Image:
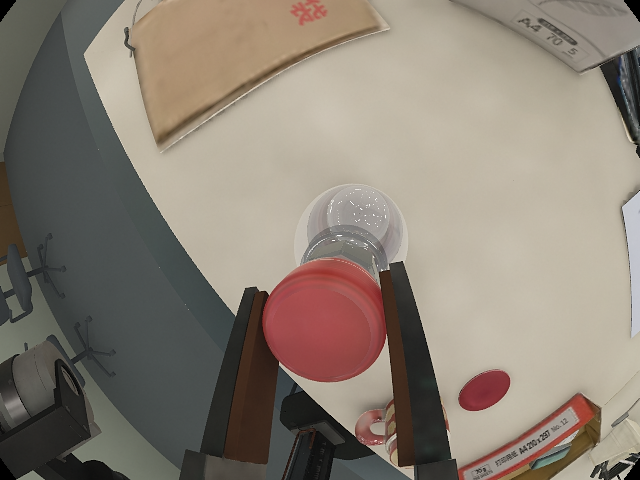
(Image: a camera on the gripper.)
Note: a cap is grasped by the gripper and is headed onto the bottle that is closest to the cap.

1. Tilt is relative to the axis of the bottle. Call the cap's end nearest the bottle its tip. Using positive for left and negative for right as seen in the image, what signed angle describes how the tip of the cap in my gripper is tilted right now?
-2°
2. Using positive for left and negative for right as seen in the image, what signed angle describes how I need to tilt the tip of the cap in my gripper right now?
2°
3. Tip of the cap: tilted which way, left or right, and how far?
2° to the right
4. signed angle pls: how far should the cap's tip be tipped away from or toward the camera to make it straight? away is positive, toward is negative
-5°
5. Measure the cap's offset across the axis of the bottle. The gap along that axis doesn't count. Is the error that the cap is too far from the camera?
Yes
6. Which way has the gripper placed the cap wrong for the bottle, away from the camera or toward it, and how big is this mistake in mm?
Away from the camera, 4 mm.
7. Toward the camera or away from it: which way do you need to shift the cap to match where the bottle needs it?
Toward
